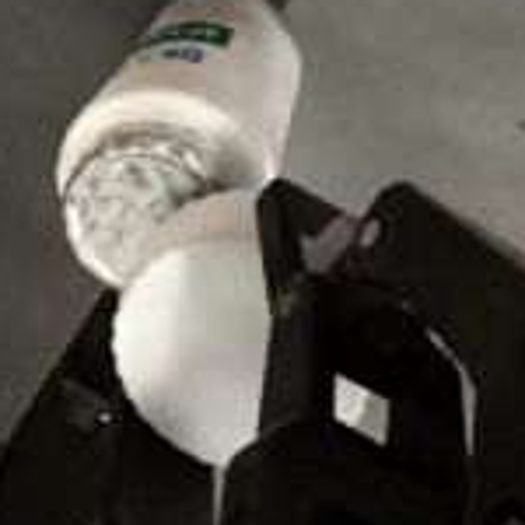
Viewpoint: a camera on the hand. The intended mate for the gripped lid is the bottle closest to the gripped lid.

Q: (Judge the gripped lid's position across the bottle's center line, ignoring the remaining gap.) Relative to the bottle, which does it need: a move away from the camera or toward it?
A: toward
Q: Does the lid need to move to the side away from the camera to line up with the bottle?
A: No
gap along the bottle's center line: 0.6 cm
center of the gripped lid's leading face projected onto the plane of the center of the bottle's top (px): (255, 284)
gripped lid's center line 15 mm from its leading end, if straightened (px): (240, 353)
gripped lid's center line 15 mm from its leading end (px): (241, 345)
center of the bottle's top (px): (146, 224)
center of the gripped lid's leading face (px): (251, 303)
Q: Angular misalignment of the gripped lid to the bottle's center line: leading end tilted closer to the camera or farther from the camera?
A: farther
